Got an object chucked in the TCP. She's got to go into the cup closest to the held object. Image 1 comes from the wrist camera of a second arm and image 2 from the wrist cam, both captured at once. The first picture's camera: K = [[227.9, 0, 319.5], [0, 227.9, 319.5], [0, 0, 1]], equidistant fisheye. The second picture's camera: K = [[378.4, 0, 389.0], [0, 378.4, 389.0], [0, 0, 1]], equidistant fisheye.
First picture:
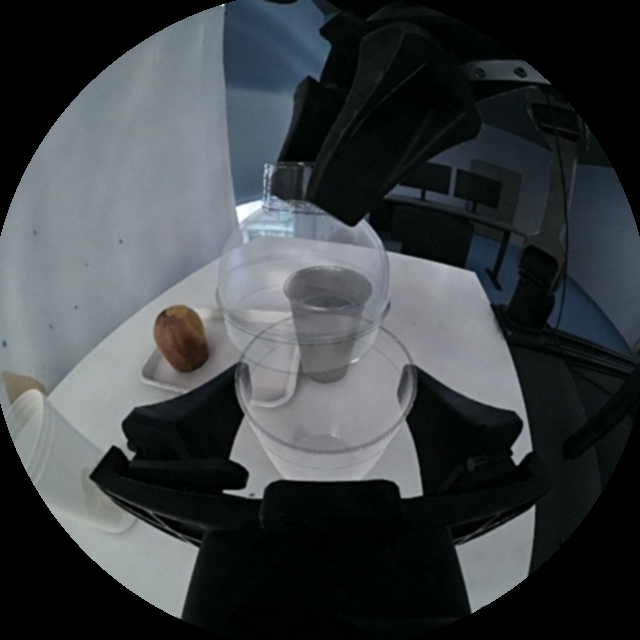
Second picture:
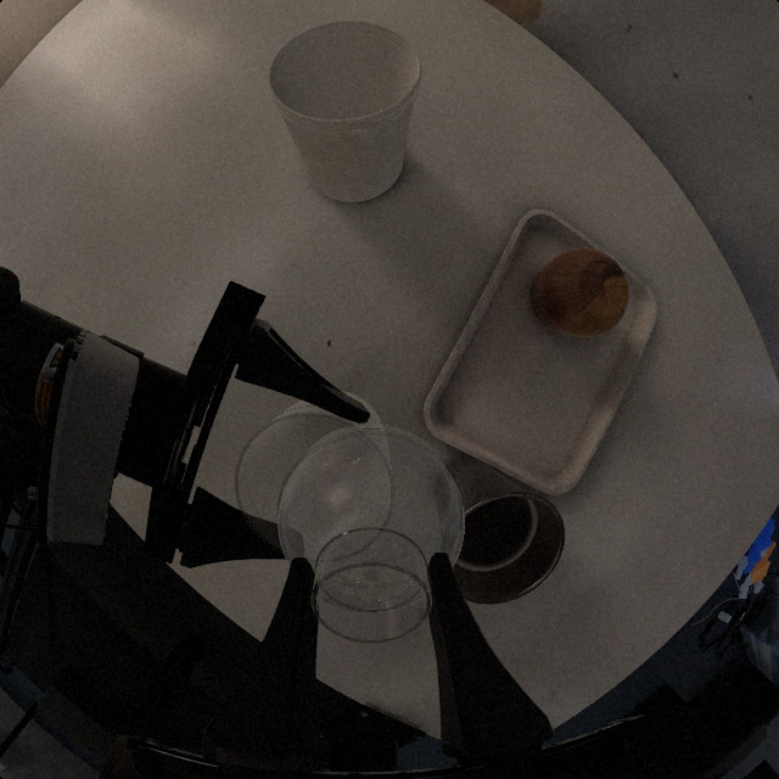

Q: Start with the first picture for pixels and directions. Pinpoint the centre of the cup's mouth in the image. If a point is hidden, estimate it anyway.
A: [326, 365]
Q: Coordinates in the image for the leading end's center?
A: [301, 317]
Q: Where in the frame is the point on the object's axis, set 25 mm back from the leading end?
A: [304, 274]
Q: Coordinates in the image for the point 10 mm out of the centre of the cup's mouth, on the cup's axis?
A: [327, 350]
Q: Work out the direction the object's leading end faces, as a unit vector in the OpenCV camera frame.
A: [-0.09, 0.82, 0.57]
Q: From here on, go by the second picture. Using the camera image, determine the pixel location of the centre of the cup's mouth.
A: [312, 493]
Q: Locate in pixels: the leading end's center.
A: [371, 499]
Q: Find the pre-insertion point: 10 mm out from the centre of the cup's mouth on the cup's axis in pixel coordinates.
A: [309, 501]
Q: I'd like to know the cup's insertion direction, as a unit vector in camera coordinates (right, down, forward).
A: [-0.04, -0.12, 0.99]
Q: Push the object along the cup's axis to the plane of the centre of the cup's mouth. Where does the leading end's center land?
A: [371, 494]
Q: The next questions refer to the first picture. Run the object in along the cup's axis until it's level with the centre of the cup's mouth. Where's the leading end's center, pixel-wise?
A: [302, 327]
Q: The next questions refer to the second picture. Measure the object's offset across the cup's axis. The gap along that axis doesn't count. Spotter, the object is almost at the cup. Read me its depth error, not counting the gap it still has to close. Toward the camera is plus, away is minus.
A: +7.3 mm
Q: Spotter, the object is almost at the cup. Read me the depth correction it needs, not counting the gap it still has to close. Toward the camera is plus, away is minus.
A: -7.3 mm
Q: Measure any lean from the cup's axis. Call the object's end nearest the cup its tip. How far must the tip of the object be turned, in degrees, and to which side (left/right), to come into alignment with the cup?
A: 1.6 degrees, right
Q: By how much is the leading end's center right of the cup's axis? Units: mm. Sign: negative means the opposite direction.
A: +30.1
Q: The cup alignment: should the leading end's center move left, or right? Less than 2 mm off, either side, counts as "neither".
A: Left
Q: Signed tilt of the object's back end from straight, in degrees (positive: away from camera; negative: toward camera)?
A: +5.5°
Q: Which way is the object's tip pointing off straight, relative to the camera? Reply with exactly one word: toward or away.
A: toward
